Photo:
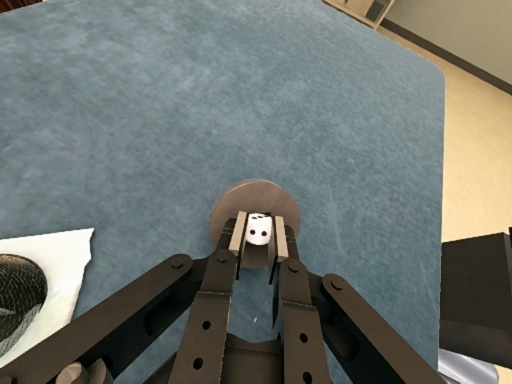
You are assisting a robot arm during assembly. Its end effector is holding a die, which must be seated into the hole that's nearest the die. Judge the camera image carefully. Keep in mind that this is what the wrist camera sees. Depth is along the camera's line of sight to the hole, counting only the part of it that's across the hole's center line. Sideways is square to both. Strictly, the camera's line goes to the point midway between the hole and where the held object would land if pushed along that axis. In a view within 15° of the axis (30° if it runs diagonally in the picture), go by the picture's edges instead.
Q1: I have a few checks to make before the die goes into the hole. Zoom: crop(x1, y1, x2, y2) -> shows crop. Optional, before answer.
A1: crop(210, 190, 310, 290)
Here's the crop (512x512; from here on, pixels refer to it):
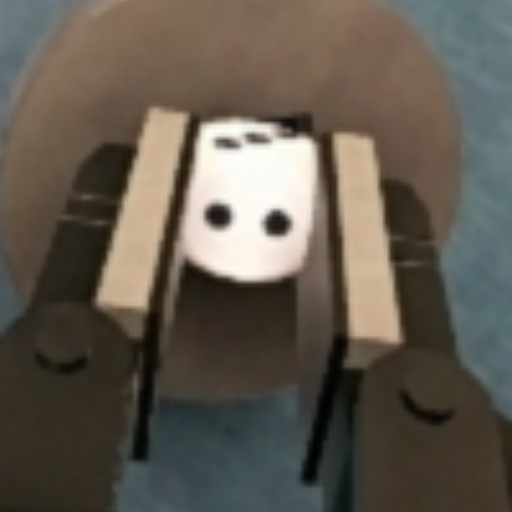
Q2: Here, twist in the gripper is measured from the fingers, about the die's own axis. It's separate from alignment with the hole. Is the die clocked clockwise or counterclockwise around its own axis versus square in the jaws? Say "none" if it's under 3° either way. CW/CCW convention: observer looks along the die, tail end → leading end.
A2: none
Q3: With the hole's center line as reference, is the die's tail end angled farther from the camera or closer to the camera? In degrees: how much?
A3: 10° closer
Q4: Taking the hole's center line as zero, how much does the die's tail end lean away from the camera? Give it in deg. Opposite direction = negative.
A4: -10
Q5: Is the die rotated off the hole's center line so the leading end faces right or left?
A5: right
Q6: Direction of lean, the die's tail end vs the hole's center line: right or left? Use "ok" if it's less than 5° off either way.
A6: left
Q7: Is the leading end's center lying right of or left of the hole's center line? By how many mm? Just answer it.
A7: 2.2 mm right
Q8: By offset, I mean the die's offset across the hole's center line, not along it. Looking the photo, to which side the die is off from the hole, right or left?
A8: Right
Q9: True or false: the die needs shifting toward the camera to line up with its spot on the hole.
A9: False
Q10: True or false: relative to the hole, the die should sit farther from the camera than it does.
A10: True
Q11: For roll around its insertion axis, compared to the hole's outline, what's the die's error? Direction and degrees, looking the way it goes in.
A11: Clockwise 11°
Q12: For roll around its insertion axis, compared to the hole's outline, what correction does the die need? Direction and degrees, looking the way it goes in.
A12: Counterclockwise 11°
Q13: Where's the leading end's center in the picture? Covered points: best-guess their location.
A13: [250, 176]
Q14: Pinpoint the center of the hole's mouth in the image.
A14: [241, 193]
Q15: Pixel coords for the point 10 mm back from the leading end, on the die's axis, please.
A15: [248, 201]
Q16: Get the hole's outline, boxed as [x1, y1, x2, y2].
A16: [161, 112, 317, 272]
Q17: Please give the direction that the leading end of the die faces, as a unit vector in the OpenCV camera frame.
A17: [0.04, -0.16, 0.99]
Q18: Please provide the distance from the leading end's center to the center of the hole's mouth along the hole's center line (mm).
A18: 3.5
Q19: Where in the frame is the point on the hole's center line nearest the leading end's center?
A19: [246, 203]
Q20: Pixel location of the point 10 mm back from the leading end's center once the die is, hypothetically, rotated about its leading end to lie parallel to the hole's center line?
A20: [266, 206]
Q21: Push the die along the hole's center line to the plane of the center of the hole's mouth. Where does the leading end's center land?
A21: [245, 167]
